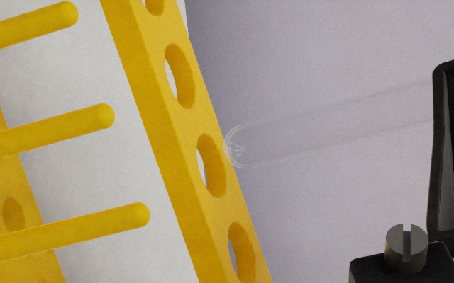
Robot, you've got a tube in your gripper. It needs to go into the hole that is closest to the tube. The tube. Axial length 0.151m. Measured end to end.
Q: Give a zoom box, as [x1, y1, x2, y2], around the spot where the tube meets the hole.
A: [140, 60, 360, 280]
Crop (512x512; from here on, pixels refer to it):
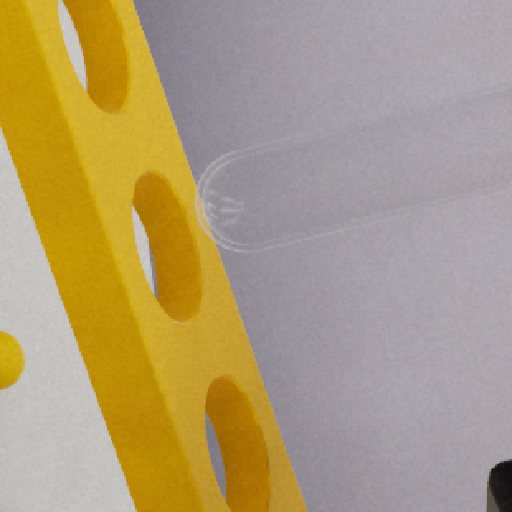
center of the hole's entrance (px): x=168, y=246
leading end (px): x=200, y=212
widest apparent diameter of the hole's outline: 154 px
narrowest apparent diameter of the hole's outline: 57 px
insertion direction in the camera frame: [-0.91, 0.24, 0.35]
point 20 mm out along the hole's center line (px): x=296, y=213
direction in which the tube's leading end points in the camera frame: [-0.90, 0.23, 0.36]
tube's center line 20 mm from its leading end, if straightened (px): x=327, y=180
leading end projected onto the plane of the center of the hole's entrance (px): x=181, y=217
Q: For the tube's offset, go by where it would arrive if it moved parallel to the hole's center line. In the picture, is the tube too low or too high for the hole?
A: It's too high in the picture.
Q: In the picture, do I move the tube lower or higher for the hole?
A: Move it lower in the picture.
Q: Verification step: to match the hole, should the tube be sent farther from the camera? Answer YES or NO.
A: NO
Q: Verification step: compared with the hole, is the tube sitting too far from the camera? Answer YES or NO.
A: YES
